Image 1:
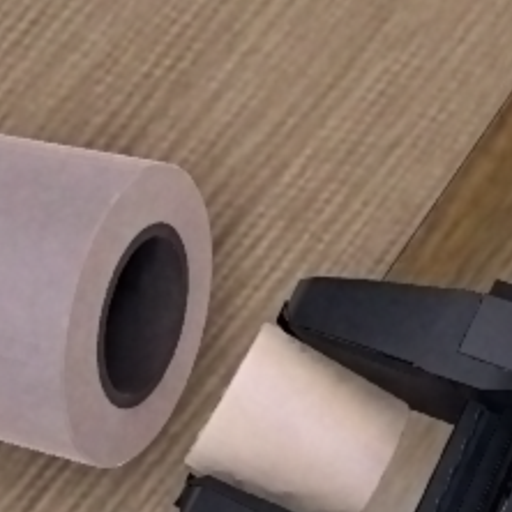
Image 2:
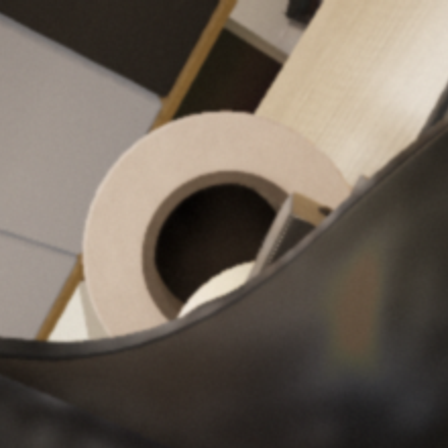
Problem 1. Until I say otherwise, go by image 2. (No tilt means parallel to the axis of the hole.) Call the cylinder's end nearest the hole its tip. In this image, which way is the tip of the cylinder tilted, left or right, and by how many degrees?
Left, 17.0 degrees
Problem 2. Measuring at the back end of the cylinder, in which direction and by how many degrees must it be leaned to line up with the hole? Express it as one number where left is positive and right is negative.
+17.0°
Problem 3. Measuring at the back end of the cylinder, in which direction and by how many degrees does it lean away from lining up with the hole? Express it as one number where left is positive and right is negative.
-17.0°
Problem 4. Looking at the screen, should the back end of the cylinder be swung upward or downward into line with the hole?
upward
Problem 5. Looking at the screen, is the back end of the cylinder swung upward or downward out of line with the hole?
downward
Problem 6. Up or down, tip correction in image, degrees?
Down 21.2°
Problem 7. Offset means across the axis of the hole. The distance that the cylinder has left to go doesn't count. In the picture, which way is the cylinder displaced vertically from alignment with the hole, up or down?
Down
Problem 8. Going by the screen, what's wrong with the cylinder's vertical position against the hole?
It's low
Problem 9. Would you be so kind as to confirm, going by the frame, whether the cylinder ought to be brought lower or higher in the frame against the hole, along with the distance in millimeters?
Higher, 10.2 mm
